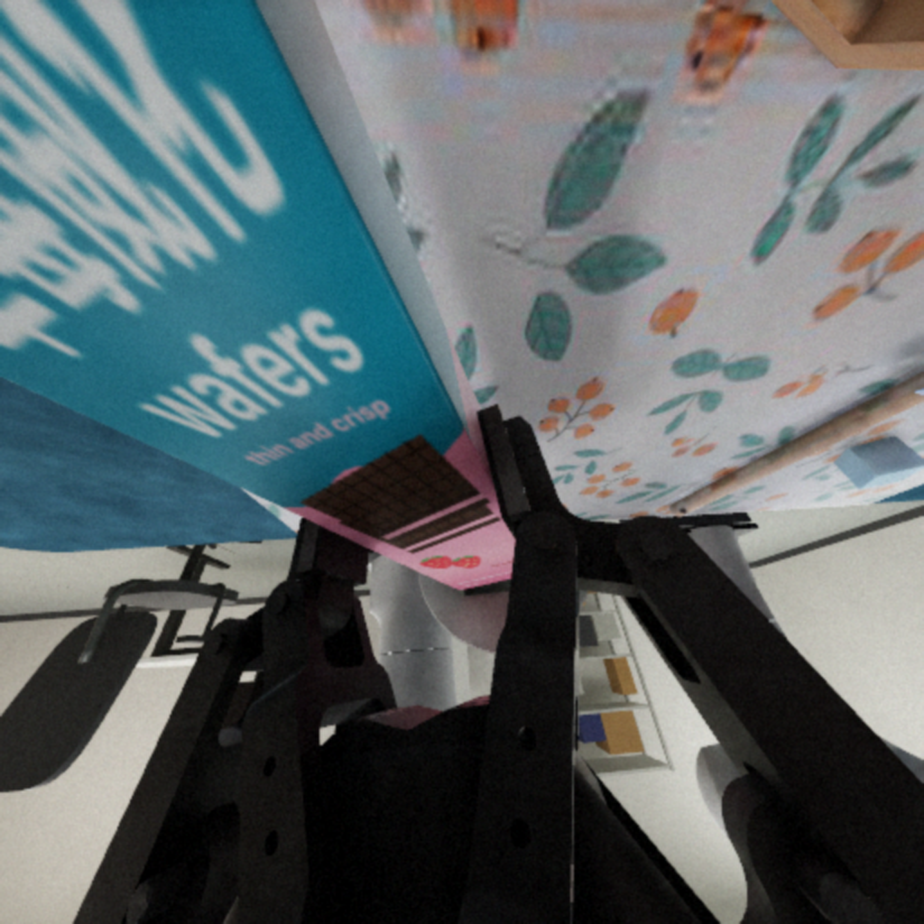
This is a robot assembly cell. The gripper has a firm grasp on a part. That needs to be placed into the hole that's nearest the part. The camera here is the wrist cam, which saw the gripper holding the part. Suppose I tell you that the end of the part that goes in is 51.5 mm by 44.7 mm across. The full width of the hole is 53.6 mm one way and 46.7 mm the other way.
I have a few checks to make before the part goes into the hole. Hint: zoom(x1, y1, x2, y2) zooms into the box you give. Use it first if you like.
zoom(160, 210, 700, 750)
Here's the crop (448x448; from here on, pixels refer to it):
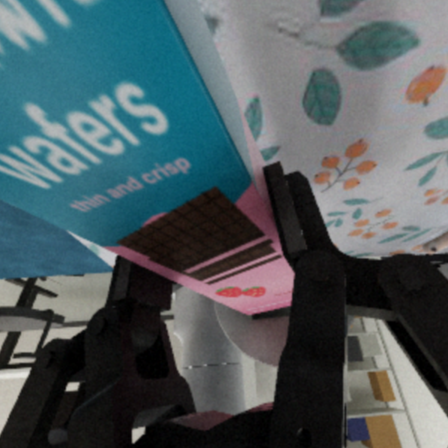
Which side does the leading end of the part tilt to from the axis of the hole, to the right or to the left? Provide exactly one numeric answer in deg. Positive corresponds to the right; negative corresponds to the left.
9
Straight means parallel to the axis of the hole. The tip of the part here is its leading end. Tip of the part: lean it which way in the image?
Left
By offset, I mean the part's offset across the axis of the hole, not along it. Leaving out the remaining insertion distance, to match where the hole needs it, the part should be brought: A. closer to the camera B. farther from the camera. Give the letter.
A
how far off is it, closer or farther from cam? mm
farther, 3.3 mm
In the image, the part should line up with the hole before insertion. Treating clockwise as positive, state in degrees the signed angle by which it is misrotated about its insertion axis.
-5°
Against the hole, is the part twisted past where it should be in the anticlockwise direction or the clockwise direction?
anticlockwise
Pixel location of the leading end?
(276, 277)
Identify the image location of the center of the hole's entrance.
(281, 284)
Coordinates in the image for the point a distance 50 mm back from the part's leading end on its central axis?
(255, 252)
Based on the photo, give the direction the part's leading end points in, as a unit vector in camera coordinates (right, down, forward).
[0.34, 0.51, 0.79]
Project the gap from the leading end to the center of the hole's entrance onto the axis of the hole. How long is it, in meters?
Unclear from this far: probably 0.0000 to 0.0150 m. A closer look would settle it.
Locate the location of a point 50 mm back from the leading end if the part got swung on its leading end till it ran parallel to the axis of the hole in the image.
(268, 250)
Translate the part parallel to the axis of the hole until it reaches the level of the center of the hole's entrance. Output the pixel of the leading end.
(277, 280)
